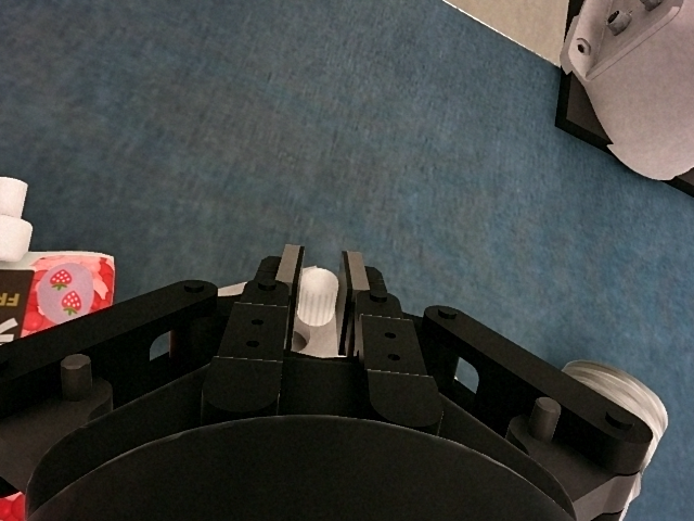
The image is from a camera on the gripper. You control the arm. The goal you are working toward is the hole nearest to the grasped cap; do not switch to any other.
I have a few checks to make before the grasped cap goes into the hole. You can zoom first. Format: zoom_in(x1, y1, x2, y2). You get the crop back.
zoom_in(230, 220, 400, 390)
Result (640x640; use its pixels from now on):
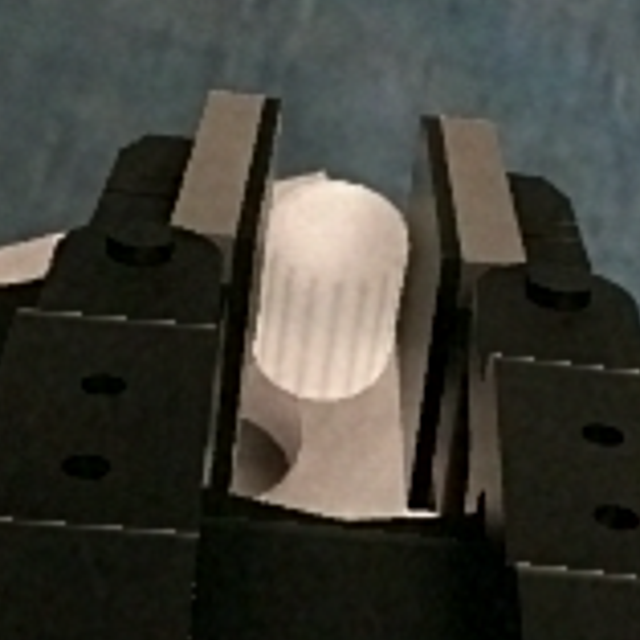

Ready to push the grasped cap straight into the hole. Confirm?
No. Swing the grasped cap's rear end 7° toward the camera, pivoting on its leading end. Shift the grasped cap 9.3 mm left. Then push it straight in.
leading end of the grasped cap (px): (319, 353)
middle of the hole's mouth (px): (216, 429)
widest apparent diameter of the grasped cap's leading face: 137 px
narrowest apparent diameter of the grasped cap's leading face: 104 px
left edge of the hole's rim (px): (130, 417)
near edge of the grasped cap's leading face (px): (312, 406)
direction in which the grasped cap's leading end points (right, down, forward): [-0.14, 0.72, 0.68]
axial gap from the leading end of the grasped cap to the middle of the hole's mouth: 19.0 mm
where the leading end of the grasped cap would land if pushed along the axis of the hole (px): (301, 452)
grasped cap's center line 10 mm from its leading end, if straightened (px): (330, 295)
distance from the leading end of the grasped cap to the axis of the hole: 9.4 mm
